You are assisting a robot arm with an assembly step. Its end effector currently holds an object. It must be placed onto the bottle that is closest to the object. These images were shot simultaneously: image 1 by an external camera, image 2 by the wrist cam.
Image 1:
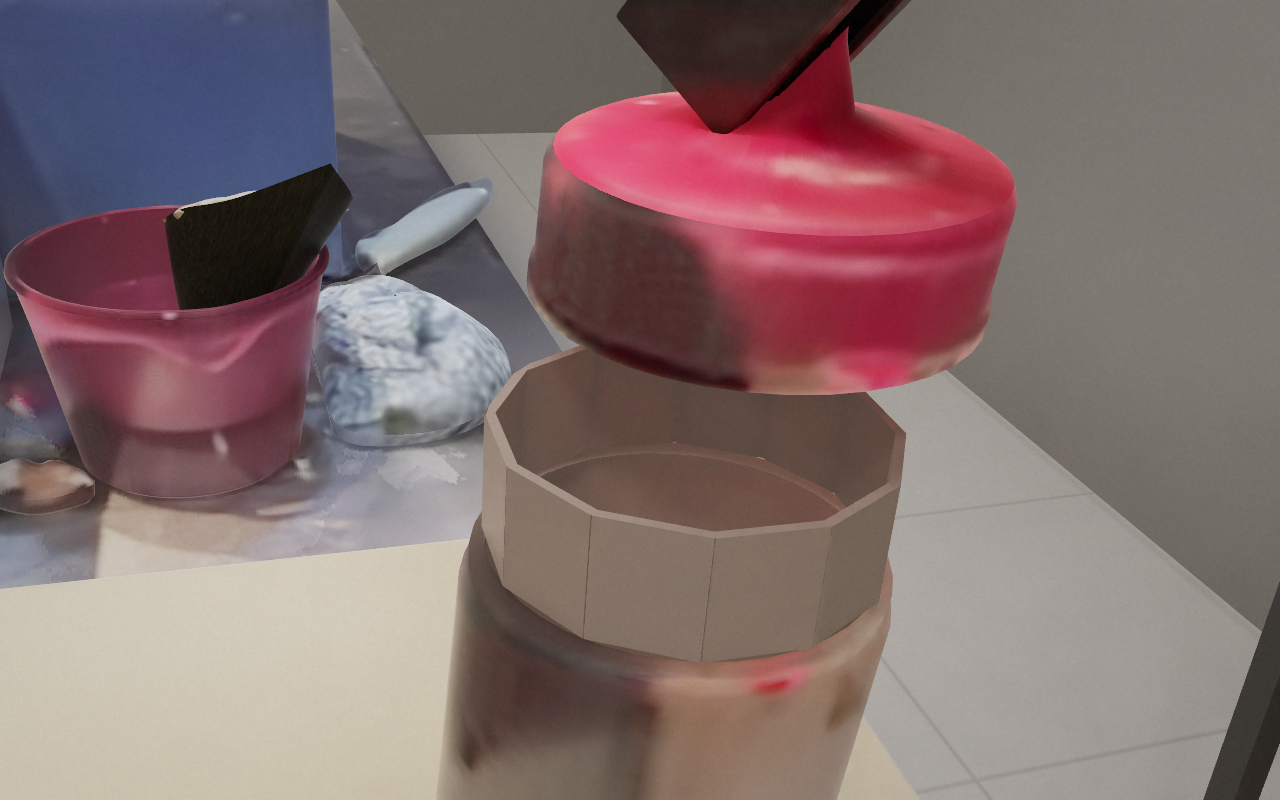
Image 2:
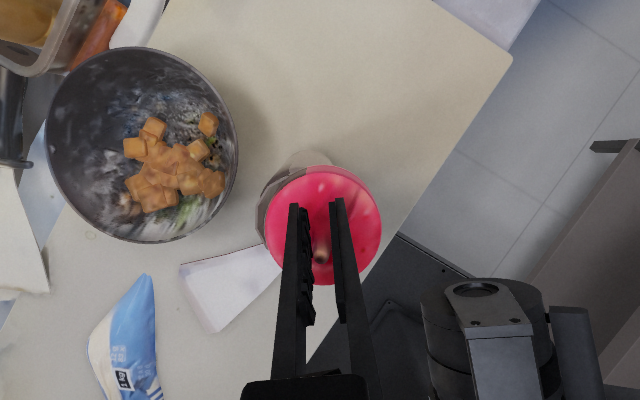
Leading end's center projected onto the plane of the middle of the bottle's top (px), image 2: [323, 214]
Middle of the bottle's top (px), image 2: [299, 219]
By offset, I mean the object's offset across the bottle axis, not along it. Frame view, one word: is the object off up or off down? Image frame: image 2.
up
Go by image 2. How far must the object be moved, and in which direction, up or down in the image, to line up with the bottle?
3.1 mm down
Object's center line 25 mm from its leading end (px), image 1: [775, 104]
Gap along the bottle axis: 14.0 mm
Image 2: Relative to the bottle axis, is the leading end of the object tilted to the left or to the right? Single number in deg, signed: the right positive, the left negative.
1.5
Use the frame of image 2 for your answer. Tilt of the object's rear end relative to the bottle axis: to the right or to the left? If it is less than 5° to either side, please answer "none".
none
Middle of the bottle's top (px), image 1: [698, 422]
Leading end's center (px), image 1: [755, 288]
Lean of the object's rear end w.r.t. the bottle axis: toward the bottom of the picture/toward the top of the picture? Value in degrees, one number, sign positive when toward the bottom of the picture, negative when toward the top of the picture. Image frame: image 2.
0.3
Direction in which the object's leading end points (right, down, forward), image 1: [-0.06, 0.88, 0.47]
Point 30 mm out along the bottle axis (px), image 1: [721, 200]
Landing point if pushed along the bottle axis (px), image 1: [744, 382]
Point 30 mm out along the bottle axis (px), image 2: [294, 232]
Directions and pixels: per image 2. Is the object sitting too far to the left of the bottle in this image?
No
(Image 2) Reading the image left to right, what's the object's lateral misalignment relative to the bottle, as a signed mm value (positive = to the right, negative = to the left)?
+14.2 mm
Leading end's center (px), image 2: [323, 219]
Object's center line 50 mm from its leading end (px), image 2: [318, 246]
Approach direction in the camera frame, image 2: [0.02, -0.15, 0.99]
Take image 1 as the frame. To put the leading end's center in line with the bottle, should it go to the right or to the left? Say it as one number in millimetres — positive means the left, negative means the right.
5.5
